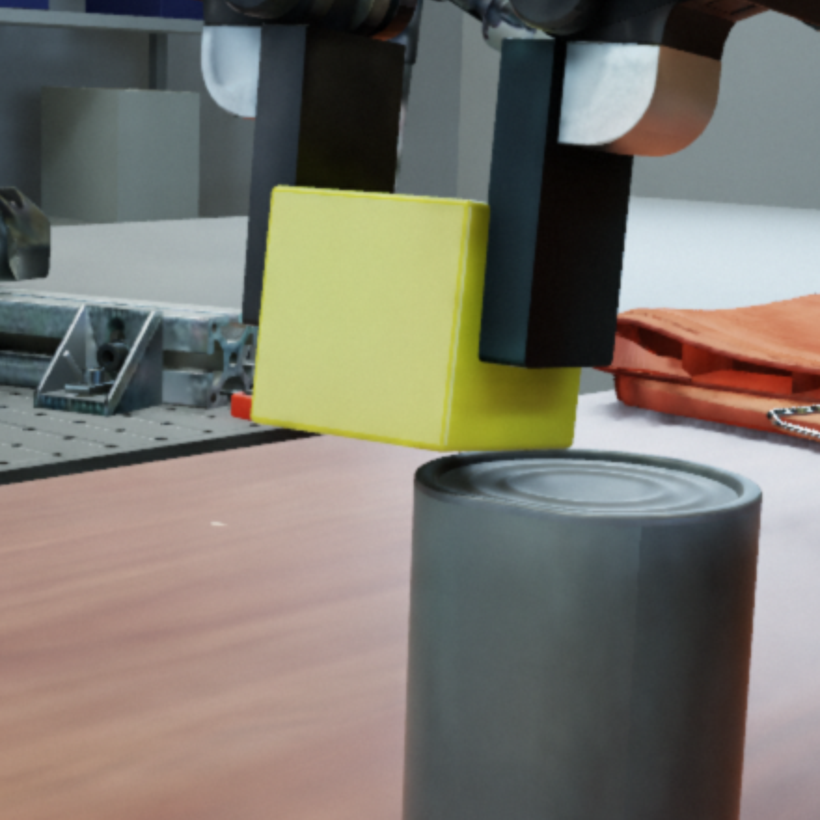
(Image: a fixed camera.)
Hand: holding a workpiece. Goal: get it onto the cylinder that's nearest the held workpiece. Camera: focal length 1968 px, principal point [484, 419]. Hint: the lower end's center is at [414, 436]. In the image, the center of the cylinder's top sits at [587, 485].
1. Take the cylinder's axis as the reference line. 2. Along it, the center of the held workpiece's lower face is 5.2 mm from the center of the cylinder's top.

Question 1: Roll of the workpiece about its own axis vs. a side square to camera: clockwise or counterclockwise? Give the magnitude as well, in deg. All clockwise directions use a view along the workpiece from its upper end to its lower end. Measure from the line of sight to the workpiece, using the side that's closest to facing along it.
clockwise, 34 degrees

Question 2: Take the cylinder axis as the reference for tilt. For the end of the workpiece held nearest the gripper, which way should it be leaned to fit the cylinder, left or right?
left

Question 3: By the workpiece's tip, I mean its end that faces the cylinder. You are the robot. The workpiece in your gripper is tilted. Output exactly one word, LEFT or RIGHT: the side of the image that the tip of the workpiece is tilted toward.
LEFT

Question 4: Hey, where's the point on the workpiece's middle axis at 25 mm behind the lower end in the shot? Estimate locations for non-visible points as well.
[434, 234]

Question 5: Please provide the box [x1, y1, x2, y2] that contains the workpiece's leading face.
[246, 421, 575, 453]

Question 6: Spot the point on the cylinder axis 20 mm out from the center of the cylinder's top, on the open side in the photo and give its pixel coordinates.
[596, 325]

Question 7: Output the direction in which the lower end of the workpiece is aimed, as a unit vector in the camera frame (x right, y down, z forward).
[-0.10, 0.99, 0.07]

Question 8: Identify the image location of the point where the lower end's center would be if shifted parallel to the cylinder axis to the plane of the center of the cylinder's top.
[412, 477]

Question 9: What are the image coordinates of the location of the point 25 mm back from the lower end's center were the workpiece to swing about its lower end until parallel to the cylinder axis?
[422, 234]
